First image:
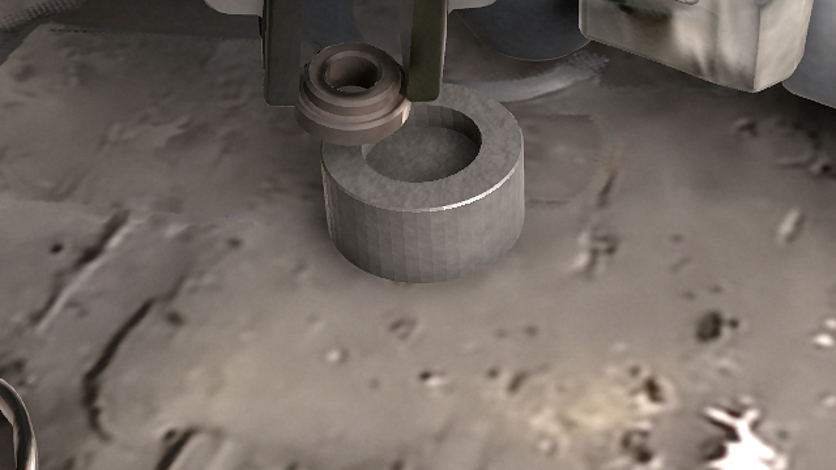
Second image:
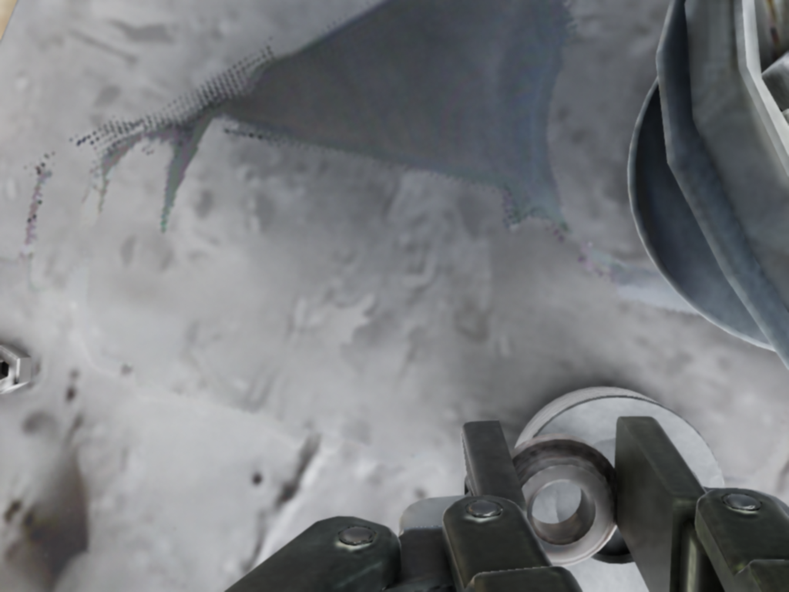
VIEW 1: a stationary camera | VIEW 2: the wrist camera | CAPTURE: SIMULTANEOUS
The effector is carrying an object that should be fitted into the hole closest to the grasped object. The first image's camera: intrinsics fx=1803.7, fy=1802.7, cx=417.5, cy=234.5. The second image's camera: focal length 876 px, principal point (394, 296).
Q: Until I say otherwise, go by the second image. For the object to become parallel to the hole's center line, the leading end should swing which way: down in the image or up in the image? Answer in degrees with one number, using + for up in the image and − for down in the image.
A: -5.6
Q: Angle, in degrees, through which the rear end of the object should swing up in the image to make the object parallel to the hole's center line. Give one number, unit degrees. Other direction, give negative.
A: +5.6
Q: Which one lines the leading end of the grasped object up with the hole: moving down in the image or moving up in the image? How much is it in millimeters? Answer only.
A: Down, 2.9 mm
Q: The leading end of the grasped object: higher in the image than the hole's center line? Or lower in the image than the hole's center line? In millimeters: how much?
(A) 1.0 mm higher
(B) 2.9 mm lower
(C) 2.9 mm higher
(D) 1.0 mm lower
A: C
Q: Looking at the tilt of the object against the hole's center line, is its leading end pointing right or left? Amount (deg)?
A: Left, 5.3°
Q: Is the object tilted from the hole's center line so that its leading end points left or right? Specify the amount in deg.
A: Left, 5.3°
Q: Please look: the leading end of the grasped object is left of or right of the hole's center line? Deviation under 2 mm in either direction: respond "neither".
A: Left
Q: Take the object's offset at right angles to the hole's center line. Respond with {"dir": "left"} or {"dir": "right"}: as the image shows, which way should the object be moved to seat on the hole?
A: {"dir": "right"}
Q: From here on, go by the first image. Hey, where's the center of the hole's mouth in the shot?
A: (421, 142)
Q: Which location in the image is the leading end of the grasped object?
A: (351, 106)
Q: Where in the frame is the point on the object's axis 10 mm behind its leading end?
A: (352, 71)
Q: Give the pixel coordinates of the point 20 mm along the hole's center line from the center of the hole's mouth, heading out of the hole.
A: (417, 67)
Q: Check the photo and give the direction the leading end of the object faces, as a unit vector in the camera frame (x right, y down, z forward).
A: [-0.05, 0.68, 0.73]
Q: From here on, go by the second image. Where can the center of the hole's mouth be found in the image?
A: (618, 500)
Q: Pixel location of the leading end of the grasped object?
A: (552, 495)
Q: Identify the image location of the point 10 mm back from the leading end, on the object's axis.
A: (562, 511)
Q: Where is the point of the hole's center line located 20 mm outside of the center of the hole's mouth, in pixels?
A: (636, 524)
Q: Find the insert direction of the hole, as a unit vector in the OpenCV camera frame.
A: [0.09, 0.01, 1.00]
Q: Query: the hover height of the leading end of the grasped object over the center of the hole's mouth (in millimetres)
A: 9.1 mm
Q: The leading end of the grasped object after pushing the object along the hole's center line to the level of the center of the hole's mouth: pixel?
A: (548, 485)
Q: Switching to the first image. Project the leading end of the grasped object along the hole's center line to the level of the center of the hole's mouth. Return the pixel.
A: (354, 139)
